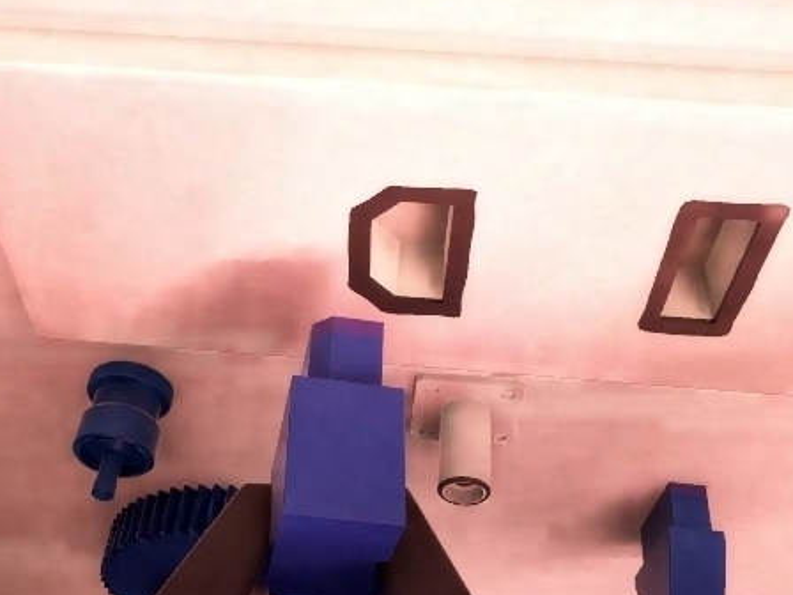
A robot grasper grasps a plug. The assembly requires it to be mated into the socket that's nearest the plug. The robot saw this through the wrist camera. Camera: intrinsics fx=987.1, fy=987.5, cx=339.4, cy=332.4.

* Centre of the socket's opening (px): [408, 254]
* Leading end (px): [337, 359]
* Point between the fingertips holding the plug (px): [338, 501]
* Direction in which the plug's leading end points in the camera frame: [0.03, -0.80, 0.60]
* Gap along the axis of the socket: 15 mm
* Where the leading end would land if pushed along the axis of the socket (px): [349, 265]
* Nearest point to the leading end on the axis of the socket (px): [401, 349]
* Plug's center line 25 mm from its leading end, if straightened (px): [313, 547]
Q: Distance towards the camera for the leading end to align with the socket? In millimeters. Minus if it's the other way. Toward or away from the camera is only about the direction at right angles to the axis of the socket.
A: 3
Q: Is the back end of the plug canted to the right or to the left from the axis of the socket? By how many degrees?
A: Right, 4°
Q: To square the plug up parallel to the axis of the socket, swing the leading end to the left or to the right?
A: Right
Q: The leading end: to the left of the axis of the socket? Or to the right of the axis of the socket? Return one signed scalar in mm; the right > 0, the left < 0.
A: -8
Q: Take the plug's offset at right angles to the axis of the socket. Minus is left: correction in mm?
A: 8 mm
